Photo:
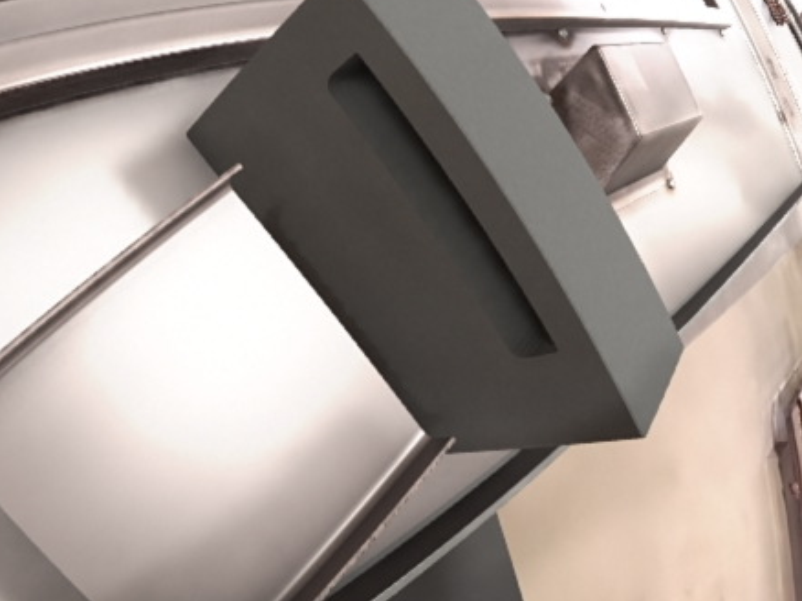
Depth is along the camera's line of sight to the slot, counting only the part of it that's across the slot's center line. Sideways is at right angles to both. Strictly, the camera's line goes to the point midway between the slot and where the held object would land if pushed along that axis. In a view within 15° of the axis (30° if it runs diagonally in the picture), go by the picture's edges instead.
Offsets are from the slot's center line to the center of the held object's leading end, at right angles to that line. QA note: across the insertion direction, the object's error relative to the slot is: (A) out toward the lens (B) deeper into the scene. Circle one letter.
B
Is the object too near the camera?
No
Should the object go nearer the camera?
Yes
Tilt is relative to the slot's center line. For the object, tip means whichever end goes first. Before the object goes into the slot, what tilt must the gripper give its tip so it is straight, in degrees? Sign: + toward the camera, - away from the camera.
-4.4°
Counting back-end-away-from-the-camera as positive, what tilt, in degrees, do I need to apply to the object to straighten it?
-4.4 degrees
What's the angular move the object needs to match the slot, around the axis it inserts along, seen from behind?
1.8 degrees clockwise
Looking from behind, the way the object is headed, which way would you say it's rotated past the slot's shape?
Counterclockwise.
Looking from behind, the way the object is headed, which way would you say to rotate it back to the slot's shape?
Clockwise.
